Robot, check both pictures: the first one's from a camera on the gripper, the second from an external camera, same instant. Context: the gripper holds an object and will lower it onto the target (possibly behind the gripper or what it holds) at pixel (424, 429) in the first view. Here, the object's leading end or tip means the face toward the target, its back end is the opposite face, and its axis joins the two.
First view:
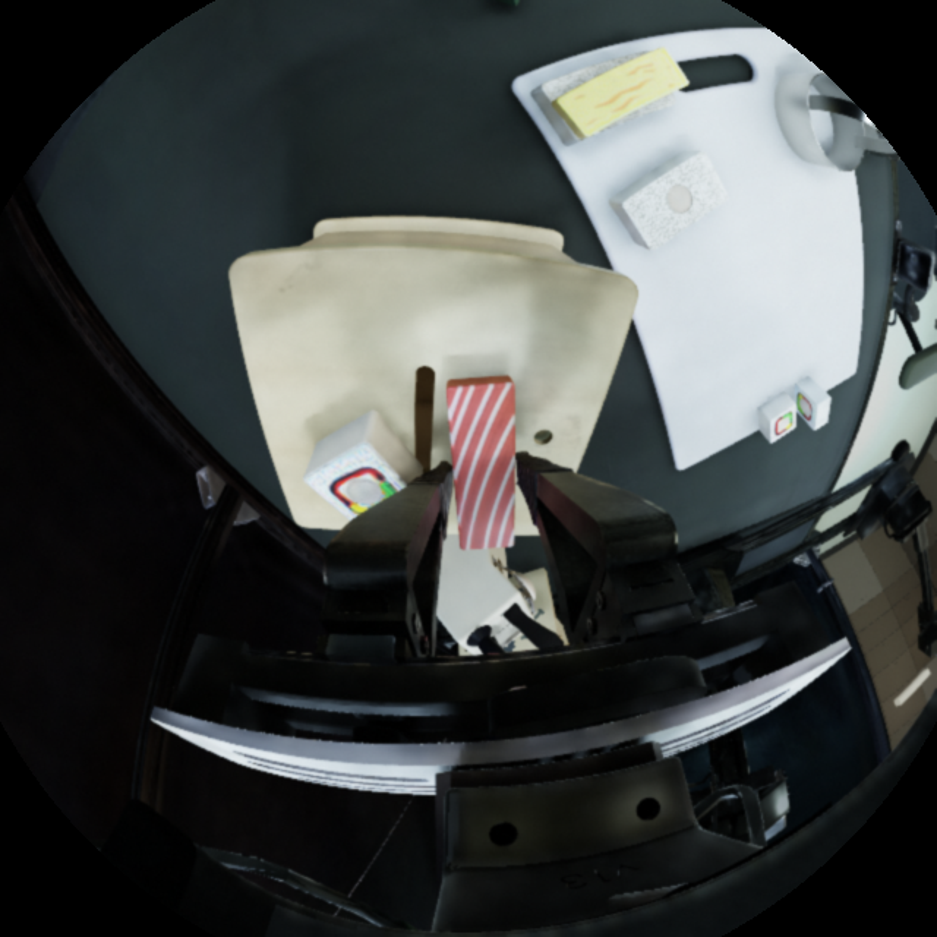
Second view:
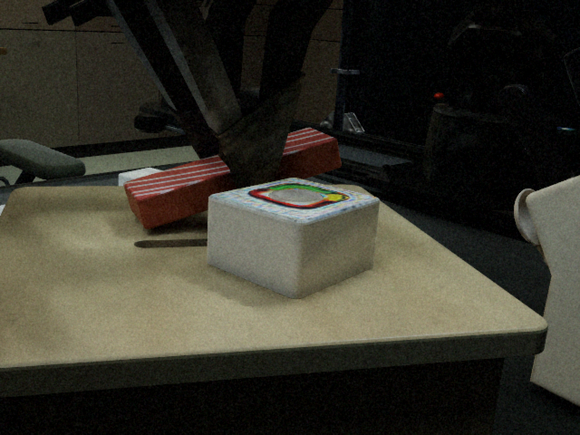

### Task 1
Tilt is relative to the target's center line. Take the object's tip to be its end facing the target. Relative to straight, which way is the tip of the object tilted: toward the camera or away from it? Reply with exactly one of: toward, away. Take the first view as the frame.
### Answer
away
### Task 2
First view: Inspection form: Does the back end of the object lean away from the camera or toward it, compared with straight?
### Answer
The back end leans 15° toward the camera.
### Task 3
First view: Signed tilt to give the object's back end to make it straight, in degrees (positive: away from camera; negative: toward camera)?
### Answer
+15°
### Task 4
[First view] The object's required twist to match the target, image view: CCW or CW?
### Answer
CW
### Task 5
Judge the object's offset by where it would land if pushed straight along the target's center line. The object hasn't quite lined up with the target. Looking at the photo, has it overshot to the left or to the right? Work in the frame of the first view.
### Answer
It has overshot to the right.
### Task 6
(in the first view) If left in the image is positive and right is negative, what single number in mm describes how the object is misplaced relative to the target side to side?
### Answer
-23.8 mm
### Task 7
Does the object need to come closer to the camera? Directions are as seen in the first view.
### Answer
Yes.
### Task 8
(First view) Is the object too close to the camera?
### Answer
No.
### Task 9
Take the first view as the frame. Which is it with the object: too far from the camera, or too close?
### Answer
Too far from the camera, 10.2 mm.
